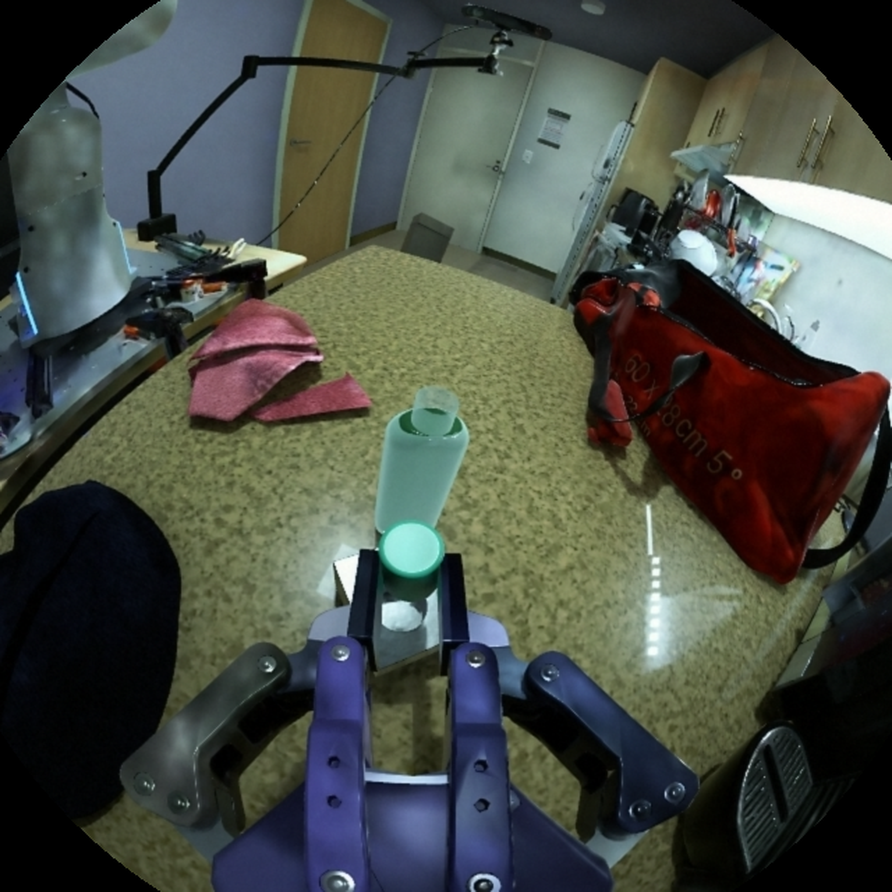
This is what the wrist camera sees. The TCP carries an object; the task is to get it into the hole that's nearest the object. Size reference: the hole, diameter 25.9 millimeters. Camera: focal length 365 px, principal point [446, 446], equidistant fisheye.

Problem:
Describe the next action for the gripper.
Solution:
Swing the object's back end 7.7 deg right and 2.4 deg away from the camera, pivoting on its leading end. Shift the object 2 mm toward the camera. Then slide it straight in.
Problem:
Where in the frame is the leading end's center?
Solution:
[411, 575]
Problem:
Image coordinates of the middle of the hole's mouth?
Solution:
[400, 605]
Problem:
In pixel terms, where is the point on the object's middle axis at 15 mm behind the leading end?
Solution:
[411, 560]
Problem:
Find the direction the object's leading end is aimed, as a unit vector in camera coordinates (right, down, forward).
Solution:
[-0.08, 0.68, 0.73]
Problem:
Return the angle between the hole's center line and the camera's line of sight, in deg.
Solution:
18.5
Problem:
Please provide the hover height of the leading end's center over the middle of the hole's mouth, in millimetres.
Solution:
35
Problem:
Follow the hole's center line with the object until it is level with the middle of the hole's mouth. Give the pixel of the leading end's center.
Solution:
[400, 602]
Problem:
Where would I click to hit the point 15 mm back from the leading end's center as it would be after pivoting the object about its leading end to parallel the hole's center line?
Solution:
[417, 560]
